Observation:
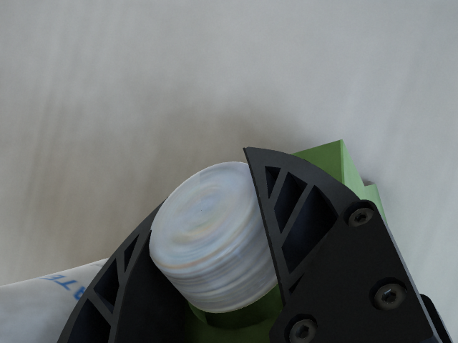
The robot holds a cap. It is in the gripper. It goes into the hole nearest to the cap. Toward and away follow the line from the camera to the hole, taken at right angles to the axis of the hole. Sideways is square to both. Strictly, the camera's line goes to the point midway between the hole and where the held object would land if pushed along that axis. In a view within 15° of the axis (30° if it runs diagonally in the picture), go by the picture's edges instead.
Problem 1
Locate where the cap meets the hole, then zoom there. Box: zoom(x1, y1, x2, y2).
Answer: zoom(100, 73, 370, 343)
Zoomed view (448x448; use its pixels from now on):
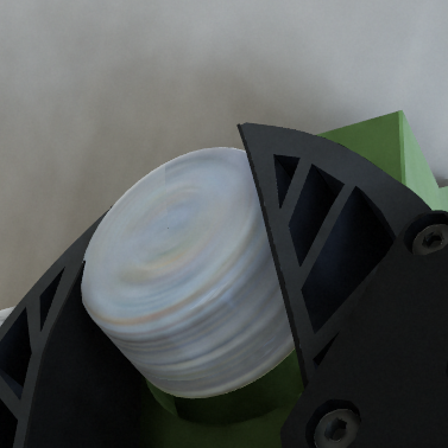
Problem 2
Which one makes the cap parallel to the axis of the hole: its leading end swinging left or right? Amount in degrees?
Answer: left, 4°
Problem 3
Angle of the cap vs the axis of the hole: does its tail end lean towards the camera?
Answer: no
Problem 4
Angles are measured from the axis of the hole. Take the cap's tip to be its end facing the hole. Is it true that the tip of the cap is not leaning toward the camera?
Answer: No
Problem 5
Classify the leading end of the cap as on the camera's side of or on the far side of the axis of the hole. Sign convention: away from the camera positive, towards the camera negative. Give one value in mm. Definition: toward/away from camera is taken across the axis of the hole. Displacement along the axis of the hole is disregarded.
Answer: -2
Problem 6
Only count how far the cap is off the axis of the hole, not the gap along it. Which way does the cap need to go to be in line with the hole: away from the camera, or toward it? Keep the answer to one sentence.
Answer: It needs to go away from the camera.
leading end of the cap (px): (231, 298)
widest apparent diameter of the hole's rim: 237 px
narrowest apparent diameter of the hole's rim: 170 px
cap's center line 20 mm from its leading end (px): (170, 230)
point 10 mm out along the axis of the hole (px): (220, 285)
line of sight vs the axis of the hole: 45°
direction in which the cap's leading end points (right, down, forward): [0.52, 0.65, 0.55]
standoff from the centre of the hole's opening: 8 mm
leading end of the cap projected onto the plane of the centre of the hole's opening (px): (251, 323)
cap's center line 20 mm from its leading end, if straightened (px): (178, 228)
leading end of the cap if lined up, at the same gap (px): (224, 291)
